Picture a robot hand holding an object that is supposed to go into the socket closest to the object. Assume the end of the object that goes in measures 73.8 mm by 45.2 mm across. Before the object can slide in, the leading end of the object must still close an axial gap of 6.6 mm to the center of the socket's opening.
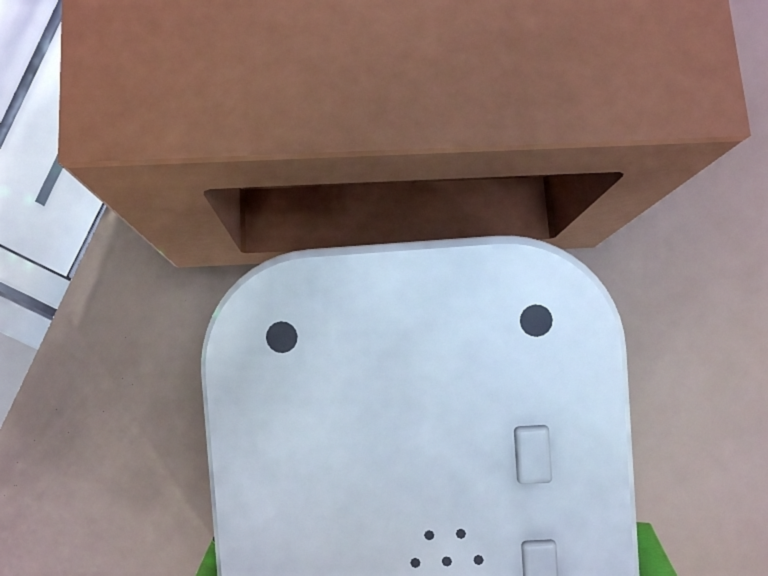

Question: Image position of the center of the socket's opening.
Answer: (407, 218)
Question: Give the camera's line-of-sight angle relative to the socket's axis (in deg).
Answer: 74
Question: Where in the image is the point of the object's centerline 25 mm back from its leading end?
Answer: (413, 366)
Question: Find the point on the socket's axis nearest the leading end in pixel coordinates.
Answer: (409, 248)
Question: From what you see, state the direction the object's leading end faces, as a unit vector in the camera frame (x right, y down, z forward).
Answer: [-0.07, -1.00, -0.04]
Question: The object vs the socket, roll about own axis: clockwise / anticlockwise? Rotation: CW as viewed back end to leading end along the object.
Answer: Anticlockwise
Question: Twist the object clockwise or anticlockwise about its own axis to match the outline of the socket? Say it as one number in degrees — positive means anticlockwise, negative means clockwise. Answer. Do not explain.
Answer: -7
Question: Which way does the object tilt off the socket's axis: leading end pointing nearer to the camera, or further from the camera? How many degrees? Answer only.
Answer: 13° nearer
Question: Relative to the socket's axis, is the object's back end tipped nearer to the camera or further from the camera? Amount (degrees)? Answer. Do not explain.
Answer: 13° further
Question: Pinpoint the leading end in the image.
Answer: (404, 244)
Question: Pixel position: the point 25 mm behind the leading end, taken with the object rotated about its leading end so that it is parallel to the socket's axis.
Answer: (413, 367)
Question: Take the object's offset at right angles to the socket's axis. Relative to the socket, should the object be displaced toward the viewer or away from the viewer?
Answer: Away from the viewer
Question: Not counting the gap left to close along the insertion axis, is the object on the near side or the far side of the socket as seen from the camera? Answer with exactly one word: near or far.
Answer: near
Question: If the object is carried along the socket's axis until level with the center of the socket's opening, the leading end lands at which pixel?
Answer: (402, 213)
